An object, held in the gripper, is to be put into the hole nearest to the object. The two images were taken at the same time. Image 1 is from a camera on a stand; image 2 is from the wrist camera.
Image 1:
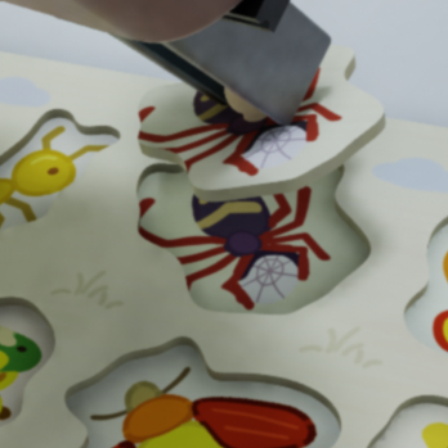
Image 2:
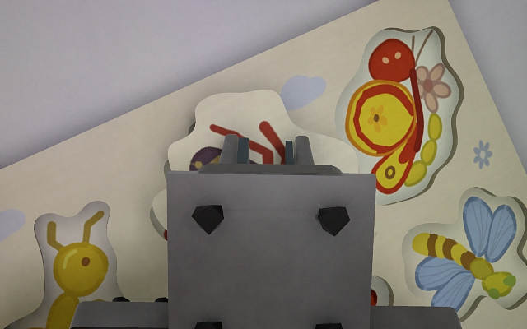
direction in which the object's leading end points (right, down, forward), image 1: [0.29, 0.72, 0.63]
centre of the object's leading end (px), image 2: [257, 189]
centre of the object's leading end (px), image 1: [253, 121]
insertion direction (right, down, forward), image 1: [0.12, 0.59, 0.80]

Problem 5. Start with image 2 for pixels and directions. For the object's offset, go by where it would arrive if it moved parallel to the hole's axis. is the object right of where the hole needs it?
no
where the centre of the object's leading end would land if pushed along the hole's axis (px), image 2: [236, 189]
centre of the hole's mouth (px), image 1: [248, 218]
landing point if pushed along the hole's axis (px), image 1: [252, 205]

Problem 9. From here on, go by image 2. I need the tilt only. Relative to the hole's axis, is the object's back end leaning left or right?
left

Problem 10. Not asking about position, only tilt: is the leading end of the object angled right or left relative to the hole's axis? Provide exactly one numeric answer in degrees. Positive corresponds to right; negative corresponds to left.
16
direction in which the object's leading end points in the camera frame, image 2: [-0.01, 0.03, 1.00]
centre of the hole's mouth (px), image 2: [242, 200]

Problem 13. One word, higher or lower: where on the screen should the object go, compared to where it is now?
lower

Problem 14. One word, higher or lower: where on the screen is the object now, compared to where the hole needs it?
higher
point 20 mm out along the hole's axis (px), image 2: [257, 201]
